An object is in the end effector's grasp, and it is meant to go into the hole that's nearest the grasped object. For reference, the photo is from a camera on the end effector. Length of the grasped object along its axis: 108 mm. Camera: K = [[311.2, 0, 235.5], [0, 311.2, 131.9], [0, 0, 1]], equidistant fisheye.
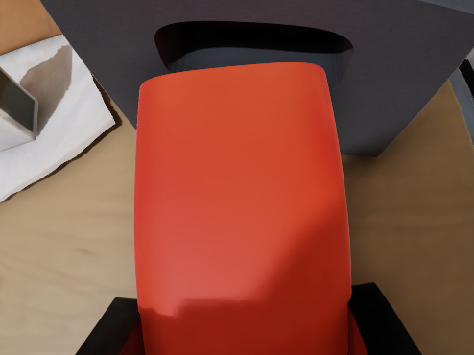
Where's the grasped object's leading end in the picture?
[232, 89]

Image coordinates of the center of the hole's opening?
[252, 57]

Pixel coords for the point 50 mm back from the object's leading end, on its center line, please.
[247, 325]

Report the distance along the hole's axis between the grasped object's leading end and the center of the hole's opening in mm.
4.7 mm

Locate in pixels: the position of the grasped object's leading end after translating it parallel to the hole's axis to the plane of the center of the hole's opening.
[235, 72]

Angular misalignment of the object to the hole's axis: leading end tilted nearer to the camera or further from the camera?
Nearer

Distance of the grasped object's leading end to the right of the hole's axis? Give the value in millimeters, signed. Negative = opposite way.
-3.2

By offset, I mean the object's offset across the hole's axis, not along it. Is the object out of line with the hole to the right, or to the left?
left

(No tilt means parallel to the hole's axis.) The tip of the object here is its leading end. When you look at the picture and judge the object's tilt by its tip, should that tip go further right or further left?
The tip should go further right.

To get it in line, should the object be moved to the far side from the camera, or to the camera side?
To the camera side, 6.2 mm.

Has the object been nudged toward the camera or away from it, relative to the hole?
Away from it
